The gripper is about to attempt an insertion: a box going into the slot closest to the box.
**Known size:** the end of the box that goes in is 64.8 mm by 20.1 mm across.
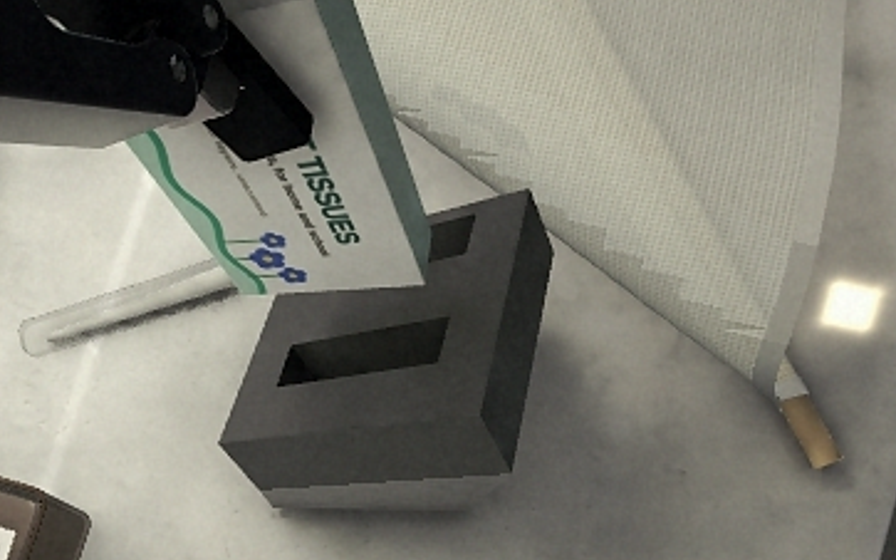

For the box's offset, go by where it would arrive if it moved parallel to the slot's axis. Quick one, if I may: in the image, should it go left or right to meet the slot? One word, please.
left
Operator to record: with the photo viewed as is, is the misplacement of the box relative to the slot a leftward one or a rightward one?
Rightward
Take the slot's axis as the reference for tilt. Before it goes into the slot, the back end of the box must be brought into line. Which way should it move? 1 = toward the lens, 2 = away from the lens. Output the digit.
2
